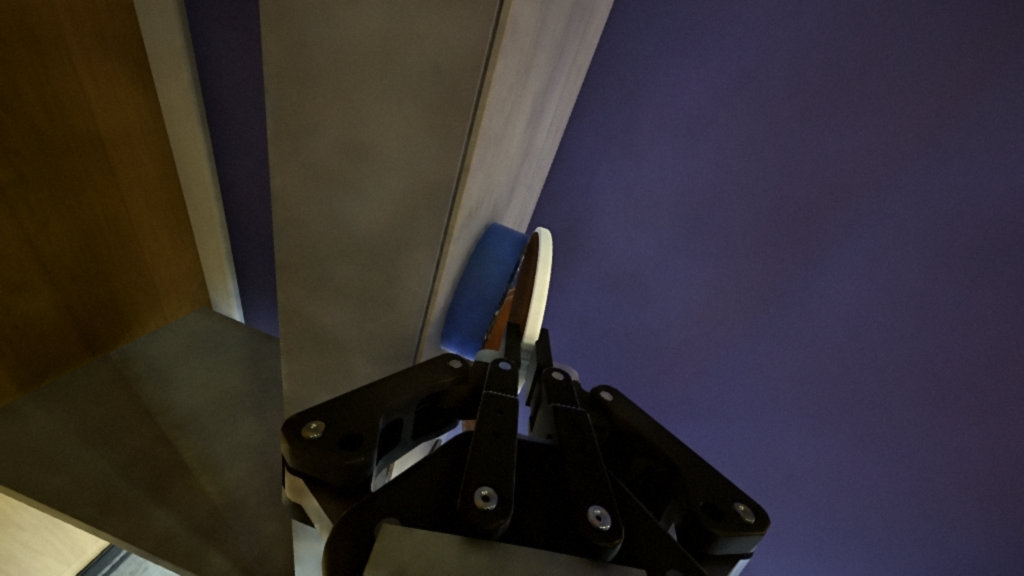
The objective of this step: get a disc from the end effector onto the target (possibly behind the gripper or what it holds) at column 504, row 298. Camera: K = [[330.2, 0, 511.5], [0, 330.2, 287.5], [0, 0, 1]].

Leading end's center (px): (516, 309)
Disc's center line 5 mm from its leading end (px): (524, 311)
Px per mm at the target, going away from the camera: 0.1
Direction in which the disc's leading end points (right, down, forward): [-0.97, -0.22, -0.07]
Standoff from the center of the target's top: 0.0104 m
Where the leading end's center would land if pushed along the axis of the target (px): (501, 303)
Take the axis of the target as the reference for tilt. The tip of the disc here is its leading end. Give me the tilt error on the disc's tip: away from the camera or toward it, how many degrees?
Toward the camera, 5°
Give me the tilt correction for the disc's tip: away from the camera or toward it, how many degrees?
Away from the camera, 5°
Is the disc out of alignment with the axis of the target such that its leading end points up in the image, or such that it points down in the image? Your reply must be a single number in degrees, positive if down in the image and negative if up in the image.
10
